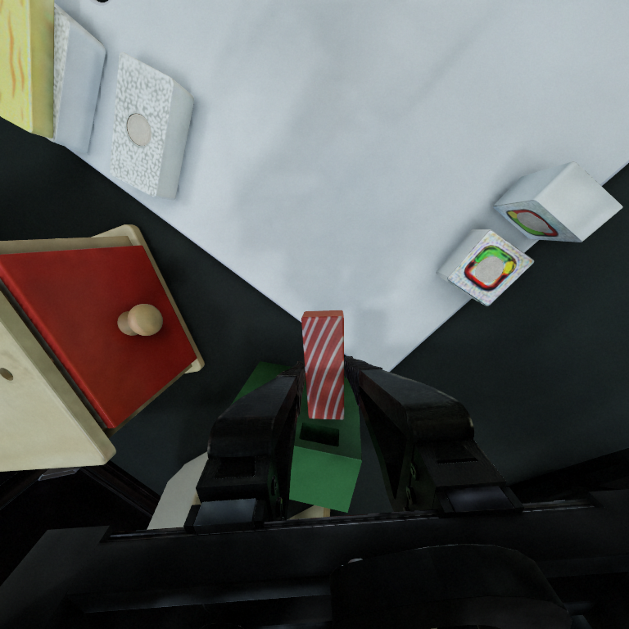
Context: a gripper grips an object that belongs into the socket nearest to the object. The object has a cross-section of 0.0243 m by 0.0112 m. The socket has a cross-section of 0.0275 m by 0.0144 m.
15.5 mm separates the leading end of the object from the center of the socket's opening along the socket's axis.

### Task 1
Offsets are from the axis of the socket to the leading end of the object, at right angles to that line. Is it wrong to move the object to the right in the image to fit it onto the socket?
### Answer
Yes
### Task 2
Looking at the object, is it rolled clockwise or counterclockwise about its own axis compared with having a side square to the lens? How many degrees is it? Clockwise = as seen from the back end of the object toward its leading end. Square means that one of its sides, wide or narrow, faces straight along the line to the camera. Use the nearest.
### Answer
Clockwise, 4°
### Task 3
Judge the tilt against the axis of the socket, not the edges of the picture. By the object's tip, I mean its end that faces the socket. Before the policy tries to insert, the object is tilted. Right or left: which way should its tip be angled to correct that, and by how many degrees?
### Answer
Left, 10 degrees
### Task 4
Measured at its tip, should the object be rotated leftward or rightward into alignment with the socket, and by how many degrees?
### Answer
Leftward, 10°
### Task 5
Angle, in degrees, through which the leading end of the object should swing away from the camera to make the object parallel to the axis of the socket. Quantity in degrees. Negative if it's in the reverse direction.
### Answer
0
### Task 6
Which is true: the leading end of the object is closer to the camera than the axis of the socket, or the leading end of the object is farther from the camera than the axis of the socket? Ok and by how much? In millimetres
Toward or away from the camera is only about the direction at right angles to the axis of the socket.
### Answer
Farther, 4.2 mm
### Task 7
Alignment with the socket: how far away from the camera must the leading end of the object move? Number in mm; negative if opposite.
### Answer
-4.2
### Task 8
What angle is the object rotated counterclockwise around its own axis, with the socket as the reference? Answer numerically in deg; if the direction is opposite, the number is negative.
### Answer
2
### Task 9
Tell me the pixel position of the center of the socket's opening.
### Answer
(319, 433)
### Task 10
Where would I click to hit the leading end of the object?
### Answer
(326, 413)
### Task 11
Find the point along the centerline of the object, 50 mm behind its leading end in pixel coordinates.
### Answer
(324, 350)
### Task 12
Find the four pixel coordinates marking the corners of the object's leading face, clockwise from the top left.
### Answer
(310, 407), (343, 408), (344, 420), (308, 419)
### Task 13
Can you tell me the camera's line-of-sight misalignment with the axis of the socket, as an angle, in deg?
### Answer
41°
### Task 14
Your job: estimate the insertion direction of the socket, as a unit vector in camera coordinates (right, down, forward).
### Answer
[-0.11, 0.92, 0.37]
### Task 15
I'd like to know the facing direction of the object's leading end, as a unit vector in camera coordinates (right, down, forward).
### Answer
[0.05, 0.94, 0.34]
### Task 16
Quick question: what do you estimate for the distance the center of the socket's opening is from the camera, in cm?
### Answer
18.0 cm
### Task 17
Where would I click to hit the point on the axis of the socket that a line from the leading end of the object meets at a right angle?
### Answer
(322, 417)
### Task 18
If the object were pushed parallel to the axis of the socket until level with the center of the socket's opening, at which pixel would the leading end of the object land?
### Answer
(323, 429)
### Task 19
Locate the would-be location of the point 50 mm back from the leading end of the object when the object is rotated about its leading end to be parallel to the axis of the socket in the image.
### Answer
(337, 352)
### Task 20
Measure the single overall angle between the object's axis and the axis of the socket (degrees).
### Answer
10°
